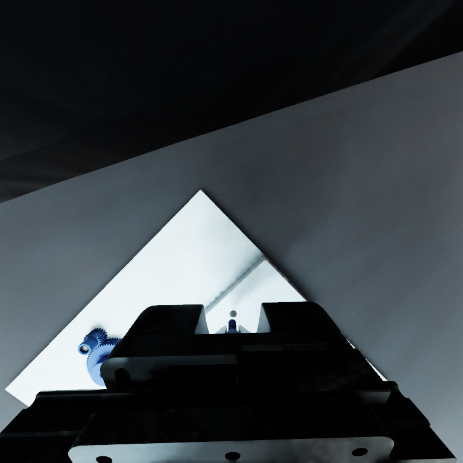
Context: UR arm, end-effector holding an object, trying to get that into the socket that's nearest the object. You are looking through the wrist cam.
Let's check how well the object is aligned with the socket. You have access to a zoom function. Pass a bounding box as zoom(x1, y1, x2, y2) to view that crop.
zoom(180, 280, 280, 380)
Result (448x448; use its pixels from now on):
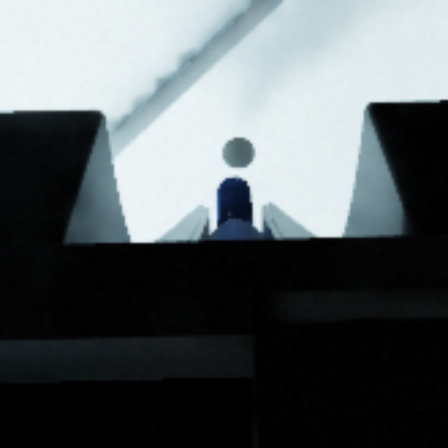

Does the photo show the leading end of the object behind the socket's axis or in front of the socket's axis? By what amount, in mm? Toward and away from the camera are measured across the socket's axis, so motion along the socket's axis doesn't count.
in front, 3.6 mm

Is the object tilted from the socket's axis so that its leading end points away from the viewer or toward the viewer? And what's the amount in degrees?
away, 9°

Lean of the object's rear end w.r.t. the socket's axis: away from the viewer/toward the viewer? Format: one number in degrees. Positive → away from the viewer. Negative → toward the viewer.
-9
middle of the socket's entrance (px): (238, 153)
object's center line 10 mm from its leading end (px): (234, 218)
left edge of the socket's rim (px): (221, 154)
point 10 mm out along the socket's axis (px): (239, 179)
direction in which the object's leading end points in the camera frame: [-0.02, 0.04, 1.00]
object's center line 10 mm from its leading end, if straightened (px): (234, 224)
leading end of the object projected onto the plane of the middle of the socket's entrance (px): (232, 141)
